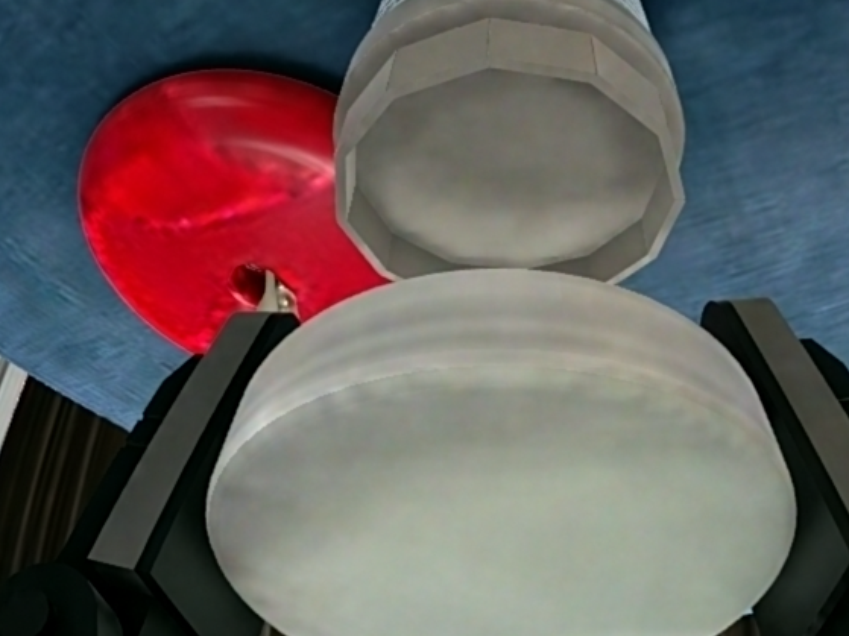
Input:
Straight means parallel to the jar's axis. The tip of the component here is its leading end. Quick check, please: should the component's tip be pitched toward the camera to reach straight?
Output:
Yes
